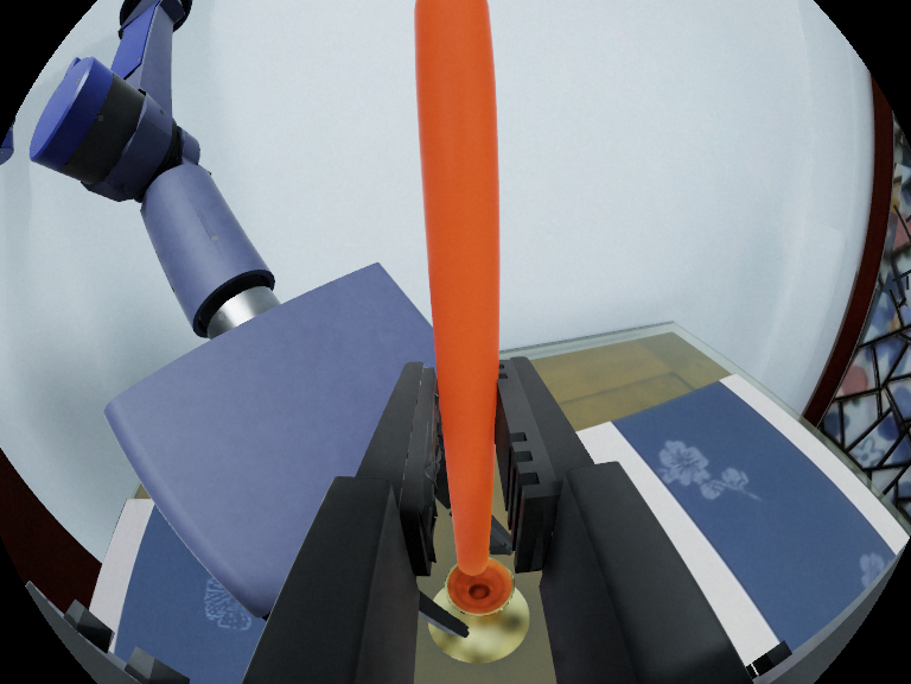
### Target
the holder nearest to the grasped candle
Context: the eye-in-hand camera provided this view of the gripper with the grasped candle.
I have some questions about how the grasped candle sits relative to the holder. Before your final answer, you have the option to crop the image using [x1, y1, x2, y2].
[400, 494, 590, 684]
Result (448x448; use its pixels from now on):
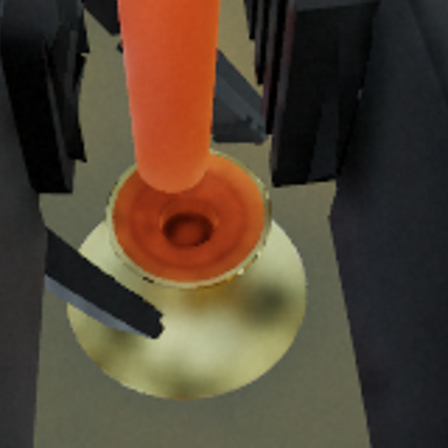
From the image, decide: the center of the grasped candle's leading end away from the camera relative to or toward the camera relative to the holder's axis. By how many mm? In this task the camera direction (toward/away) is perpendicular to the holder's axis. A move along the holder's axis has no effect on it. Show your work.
Lower end at (172, 162), holder at (188, 214)
Gap along the axis ≈ 43.9 mm
Pushed straight in, it lands at (174, 242)
Its miss has a component of 27.4 px toward the camera
Scale that way ≈ 4.16 px/mm
Offset = 27.4 / 4.16 = 6.6 mm
Answer: toward, 6.6 mm
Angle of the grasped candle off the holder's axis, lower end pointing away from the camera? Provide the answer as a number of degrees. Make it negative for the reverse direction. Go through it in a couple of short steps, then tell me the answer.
Lower end at (172, 162)
30 mm back along its center line: (170, 88)
If it were straight, that would be at (170, 76)
The difference has a component of 12.0 px toward the camera
At about 6.17 px/mm, that's 12.0 / 6.17 = 1.9 mm
Its top leans asin(1.9 / 30) = 4° that way, so its lower end points away from the camera
Answer: 4
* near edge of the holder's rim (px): (188, 279)
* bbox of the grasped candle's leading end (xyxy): [136, 132, 207, 194]
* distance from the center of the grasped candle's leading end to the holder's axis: 7.2 mm
